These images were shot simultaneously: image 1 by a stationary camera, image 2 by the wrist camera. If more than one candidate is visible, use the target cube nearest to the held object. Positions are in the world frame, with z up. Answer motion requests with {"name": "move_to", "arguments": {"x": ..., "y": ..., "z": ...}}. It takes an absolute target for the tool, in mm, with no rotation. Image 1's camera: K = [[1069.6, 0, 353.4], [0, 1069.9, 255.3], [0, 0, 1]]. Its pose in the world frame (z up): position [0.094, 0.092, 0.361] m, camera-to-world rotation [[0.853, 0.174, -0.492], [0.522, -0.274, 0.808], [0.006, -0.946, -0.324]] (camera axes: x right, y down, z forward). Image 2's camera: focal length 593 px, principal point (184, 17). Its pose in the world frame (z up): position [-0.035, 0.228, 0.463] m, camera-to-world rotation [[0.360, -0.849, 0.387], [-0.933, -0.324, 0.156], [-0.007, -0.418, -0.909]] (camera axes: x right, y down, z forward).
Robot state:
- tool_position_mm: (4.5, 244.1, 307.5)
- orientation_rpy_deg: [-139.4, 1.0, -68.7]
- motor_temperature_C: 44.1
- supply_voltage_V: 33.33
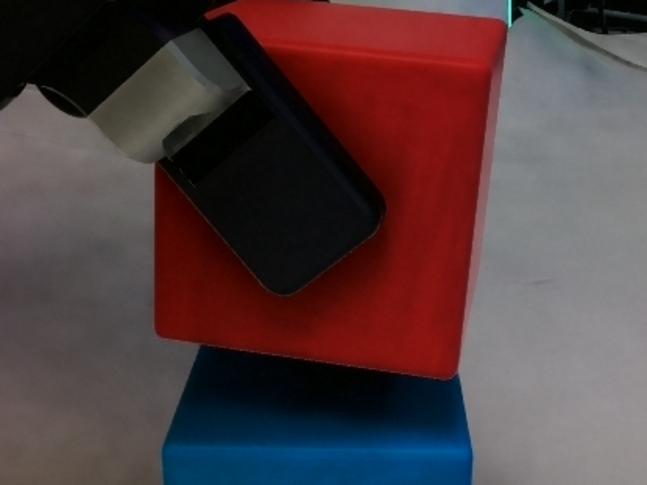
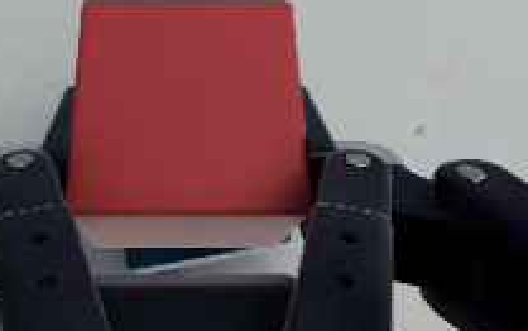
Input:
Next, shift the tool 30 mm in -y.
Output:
{"name": "move_to", "arguments": {"x": 4.5, "y": 214.1, "z": 307.5}}
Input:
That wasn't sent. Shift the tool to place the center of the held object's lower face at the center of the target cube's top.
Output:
{"name": "move_to", "arguments": {"x": 4.7, "y": 241.0, "z": 293.7}}
